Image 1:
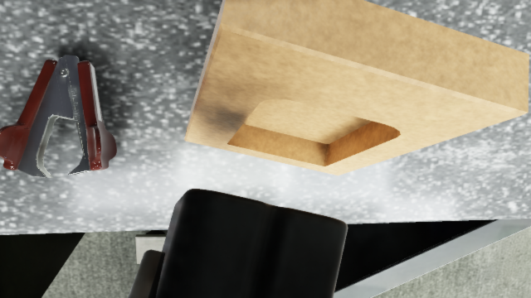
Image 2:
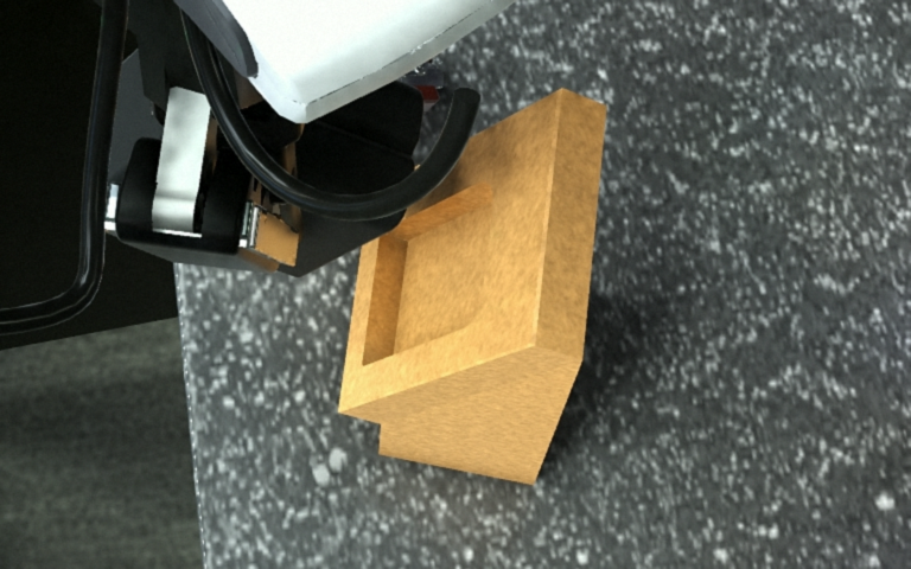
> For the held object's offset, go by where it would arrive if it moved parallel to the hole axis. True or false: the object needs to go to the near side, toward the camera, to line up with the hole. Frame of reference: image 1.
False
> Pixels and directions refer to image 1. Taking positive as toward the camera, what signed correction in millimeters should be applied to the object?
-13 mm
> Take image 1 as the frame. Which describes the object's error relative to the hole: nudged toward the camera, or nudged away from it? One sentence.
It's nudged toward the camera.
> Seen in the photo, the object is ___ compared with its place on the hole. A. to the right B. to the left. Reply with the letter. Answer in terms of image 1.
B
